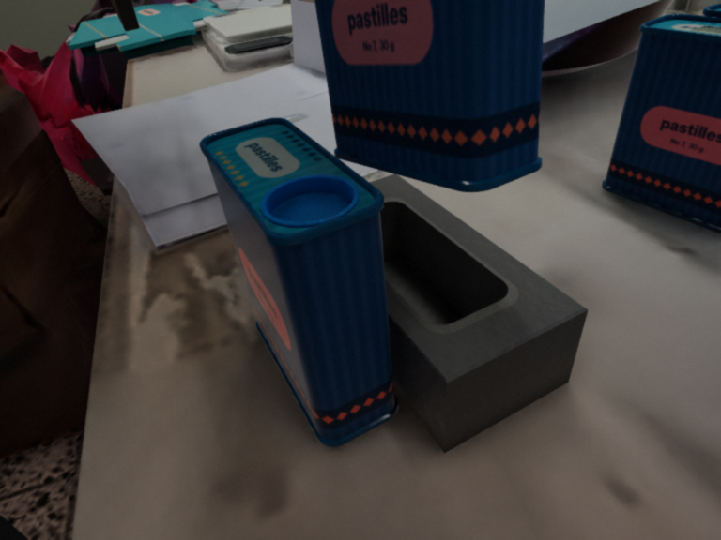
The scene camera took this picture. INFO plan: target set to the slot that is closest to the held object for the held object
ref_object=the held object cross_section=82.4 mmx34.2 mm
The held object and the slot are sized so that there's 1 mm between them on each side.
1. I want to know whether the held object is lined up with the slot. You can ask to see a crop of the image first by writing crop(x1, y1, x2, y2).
crop(270, 0, 710, 440)
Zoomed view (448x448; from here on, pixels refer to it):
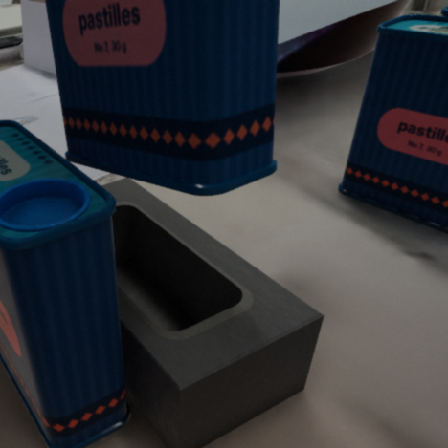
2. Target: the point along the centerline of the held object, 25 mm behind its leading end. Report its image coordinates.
(152, 90)
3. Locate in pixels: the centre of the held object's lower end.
(157, 163)
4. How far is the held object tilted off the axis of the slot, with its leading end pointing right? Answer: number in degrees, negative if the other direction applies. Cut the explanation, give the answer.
3.0
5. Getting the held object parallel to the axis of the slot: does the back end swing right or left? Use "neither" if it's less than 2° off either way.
Right
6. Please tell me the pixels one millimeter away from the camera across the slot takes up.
1.5
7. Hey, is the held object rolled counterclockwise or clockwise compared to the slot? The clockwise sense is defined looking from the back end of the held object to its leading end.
Counterclockwise
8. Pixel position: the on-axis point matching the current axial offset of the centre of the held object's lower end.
(141, 167)
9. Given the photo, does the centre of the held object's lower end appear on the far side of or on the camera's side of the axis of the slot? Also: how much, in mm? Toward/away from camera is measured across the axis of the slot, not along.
2.7 mm to the far side
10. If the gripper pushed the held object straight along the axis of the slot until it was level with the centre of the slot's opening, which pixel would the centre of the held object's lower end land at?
(158, 253)
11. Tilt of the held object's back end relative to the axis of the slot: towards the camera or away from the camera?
Away
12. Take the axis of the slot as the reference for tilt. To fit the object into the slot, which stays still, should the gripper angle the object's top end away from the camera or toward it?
Angle the top end 10.2 degrees toward the camera.
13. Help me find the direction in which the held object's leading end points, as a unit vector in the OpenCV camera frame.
[0.13, 0.88, 0.46]
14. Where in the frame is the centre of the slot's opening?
(144, 257)
